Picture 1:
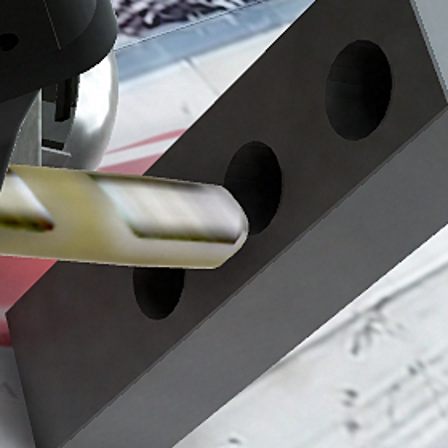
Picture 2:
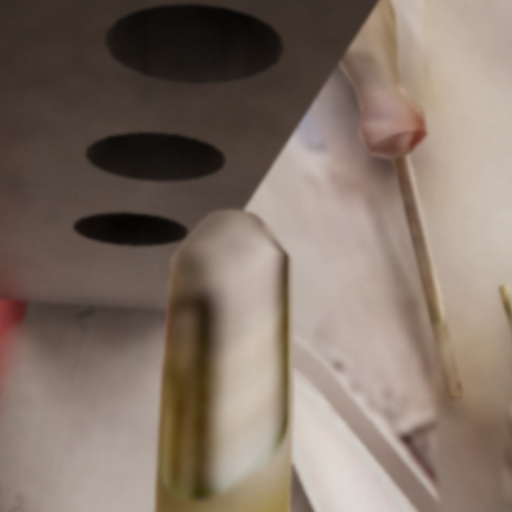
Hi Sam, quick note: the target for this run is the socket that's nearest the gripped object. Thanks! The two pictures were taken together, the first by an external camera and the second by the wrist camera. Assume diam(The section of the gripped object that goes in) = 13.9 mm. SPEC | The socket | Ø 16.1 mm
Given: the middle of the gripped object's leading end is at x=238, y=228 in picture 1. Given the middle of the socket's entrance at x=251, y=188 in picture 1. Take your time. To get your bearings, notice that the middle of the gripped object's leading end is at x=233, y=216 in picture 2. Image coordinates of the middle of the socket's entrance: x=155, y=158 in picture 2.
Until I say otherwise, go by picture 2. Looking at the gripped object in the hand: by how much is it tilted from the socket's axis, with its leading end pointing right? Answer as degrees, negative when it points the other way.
1
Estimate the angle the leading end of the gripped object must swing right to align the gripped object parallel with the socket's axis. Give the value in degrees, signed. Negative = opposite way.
-1
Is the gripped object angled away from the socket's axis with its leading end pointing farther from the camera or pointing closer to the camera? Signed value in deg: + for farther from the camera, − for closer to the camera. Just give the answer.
-1
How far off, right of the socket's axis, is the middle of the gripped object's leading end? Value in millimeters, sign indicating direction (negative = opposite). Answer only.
9.3
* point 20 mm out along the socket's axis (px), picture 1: x=155, y=177
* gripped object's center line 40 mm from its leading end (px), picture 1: x=27, y=211
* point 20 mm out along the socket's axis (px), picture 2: x=147, y=328
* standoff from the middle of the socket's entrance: 6.7 mm
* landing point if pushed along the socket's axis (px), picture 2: x=235, y=162
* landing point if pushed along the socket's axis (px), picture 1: x=270, y=231
